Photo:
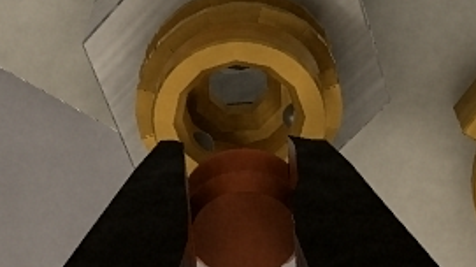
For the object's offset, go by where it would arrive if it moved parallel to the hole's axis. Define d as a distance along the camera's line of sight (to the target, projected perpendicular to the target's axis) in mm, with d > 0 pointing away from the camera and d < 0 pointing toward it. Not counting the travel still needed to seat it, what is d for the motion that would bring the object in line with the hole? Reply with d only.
2.0
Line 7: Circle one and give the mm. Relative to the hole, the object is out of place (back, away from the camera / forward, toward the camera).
Forward, toward the camera, 2.0 mm
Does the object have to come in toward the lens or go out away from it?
out
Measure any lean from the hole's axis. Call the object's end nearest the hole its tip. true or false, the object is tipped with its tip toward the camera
true
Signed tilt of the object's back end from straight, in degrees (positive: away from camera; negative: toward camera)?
+4°
